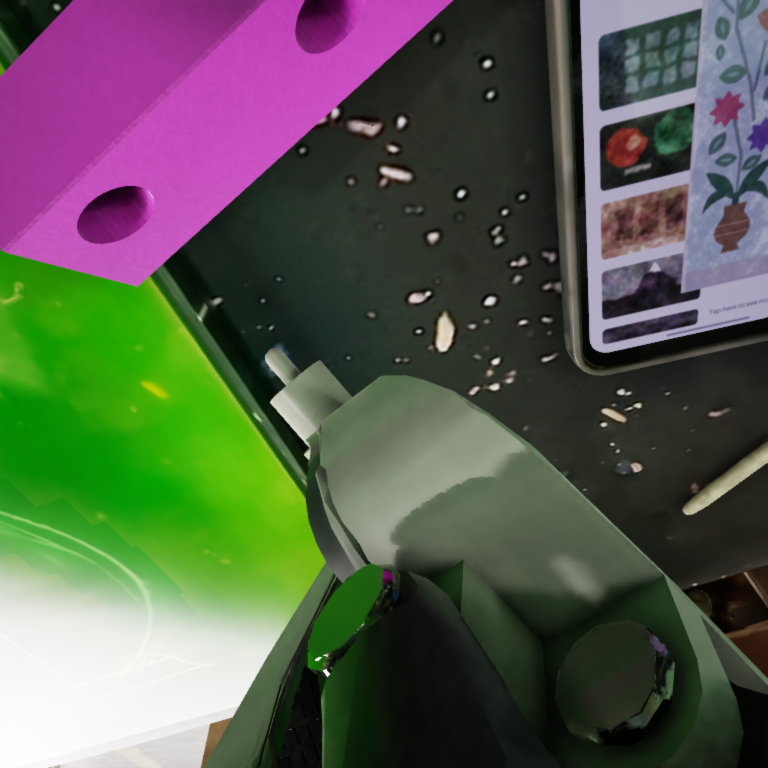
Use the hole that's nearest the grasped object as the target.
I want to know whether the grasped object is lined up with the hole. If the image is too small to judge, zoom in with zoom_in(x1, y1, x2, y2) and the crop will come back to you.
zoom_in(0, 70, 470, 540)
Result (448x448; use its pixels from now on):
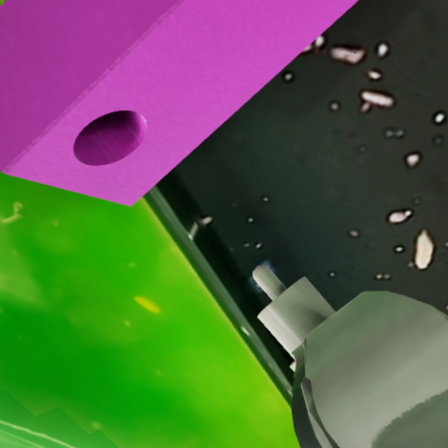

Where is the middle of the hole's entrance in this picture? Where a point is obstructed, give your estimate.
(111, 139)

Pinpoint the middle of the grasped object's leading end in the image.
(255, 267)

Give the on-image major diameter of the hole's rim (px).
79 px

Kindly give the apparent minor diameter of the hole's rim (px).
47 px

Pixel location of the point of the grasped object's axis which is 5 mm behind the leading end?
(276, 291)

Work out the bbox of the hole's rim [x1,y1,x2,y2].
[73, 110, 147, 165]

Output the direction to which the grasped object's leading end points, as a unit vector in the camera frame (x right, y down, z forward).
[-0.65, -0.76, -0.04]

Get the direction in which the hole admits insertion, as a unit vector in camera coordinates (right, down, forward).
[-0.60, -0.79, 0.11]

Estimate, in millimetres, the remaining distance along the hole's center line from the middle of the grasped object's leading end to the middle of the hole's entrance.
35 mm

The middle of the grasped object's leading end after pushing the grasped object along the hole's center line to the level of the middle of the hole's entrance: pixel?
(133, 102)

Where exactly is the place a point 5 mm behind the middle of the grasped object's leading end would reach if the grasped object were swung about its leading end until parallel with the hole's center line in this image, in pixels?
(274, 292)

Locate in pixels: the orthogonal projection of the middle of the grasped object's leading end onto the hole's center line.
(227, 297)

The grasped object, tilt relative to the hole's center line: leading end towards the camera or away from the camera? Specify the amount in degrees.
towards, 8 degrees

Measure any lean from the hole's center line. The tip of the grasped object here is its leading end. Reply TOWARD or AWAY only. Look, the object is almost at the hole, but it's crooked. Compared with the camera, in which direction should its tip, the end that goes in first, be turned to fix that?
AWAY

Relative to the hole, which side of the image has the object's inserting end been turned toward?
Left

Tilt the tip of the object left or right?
Right

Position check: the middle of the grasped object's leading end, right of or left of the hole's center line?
right

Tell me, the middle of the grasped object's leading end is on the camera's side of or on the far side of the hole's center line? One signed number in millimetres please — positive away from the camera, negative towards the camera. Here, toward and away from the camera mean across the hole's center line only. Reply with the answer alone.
-5
